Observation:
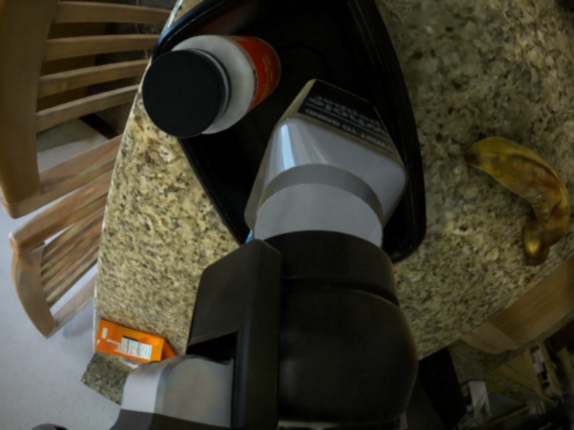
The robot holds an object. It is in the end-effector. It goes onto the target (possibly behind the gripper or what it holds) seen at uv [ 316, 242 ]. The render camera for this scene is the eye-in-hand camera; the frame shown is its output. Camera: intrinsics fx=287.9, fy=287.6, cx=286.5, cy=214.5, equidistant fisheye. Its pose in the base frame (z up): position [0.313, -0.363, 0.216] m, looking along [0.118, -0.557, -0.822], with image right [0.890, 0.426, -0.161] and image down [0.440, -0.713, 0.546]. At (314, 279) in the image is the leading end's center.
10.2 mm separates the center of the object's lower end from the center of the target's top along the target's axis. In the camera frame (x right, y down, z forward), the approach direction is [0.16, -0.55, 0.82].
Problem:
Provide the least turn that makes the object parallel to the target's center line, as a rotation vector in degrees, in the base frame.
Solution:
[-9, -10, 0]
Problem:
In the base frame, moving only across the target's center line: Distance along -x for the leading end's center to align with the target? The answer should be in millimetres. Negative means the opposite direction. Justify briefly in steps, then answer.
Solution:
Move right ≈ -0.9 mm, along [0.91, 0.40, 0.00]
Move to the far side ≈ -6.0 mm, along [0.40, -0.91, 0.00]
x: -0.9 × 0.91 + -6.0 × 0.4 = -3.2 mm
Answer: 3.2
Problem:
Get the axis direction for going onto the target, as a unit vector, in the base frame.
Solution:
[0.00, 0.00, -1.00]
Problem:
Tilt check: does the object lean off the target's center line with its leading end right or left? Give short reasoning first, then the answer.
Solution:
Leading end at (314, 279)
30 mm back along its center line: (312, 378)
If it were straight, that would be at (301, 369)
The difference has a component of 12.6 px right
At about 4.13 px/mm, that's 12.6 / 4.13 = 3.1 mm
Its tail end leans asin(3.1 / 30) = 6° that way, so its leading end points left
Answer: left
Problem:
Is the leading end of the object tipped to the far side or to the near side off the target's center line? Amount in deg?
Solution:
13° to the near side
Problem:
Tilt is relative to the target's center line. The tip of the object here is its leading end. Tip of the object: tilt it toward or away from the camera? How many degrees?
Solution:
Away, 13°
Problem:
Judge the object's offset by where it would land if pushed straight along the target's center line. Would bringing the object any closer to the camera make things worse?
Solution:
No
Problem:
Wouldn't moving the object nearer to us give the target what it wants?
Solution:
Yes
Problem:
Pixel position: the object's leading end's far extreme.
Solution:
(308, 311)
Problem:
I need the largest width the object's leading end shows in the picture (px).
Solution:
157
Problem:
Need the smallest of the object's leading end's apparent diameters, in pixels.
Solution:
84
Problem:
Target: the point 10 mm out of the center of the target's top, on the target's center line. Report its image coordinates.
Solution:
(313, 264)
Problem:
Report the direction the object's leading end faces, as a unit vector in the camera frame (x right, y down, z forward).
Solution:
[0.06, -0.72, 0.69]
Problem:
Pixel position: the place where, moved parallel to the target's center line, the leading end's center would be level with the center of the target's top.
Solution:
(317, 257)
